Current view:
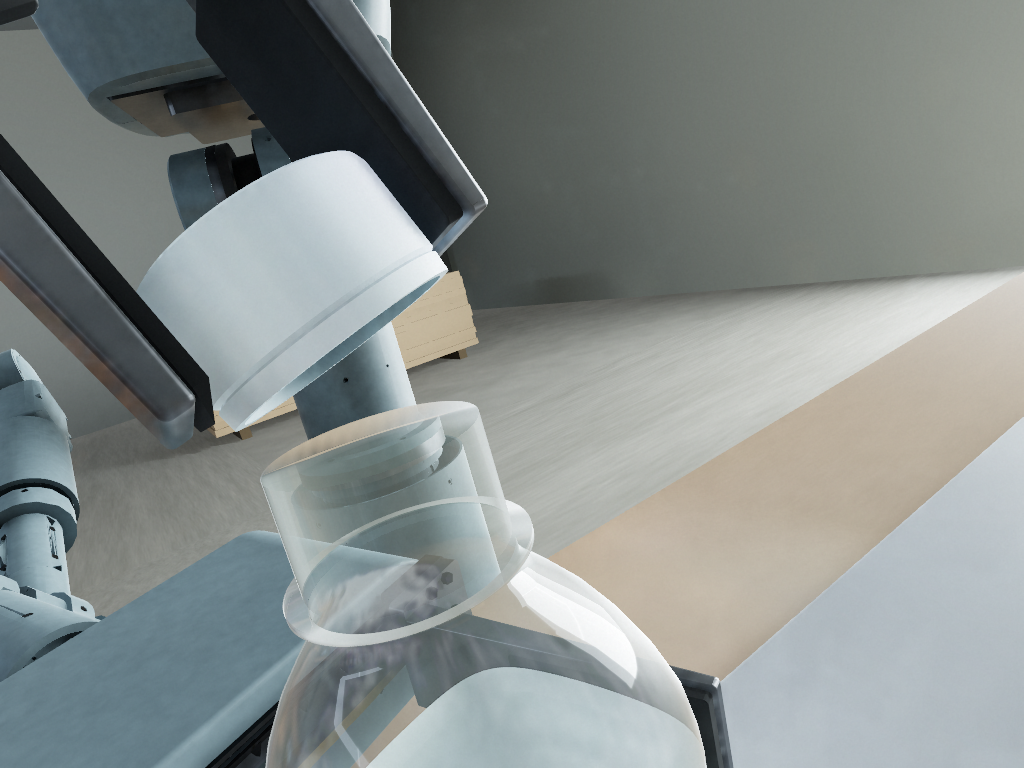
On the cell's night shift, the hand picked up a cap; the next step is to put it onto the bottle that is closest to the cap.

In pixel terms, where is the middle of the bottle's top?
[372, 439]
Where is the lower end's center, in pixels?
[346, 348]
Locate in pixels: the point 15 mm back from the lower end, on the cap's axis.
[277, 264]
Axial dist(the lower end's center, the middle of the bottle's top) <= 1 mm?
no
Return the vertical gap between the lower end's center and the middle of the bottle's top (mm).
14.1
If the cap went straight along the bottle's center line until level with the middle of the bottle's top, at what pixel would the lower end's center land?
[375, 439]
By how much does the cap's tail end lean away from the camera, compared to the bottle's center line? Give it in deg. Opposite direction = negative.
9
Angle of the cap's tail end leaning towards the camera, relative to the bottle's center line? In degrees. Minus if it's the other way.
-9
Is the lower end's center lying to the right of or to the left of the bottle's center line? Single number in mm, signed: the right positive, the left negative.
0.4
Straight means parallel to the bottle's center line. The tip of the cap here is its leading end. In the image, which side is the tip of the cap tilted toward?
Right
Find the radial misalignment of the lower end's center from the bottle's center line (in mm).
0.4
